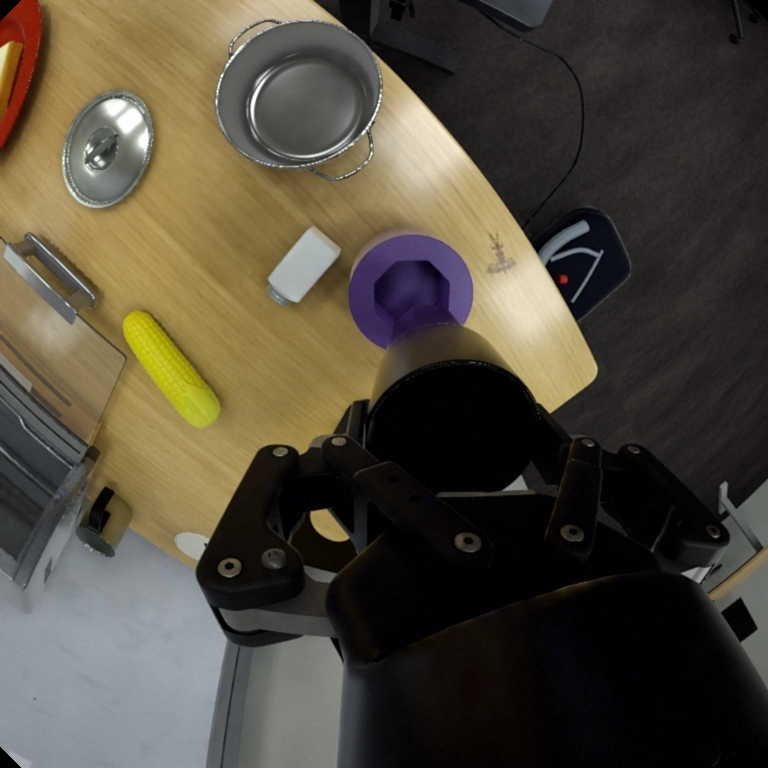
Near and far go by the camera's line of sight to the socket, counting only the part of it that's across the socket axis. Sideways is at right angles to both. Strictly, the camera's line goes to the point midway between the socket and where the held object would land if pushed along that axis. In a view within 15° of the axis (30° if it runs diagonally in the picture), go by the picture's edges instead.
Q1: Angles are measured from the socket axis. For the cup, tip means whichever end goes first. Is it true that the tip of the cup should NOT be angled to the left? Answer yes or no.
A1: no

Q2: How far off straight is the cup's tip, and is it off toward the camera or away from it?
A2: 5°, away from the camera

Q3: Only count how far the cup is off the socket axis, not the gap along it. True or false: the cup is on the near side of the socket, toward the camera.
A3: False

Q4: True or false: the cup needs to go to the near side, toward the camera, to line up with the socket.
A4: True

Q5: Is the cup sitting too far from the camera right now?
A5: Yes
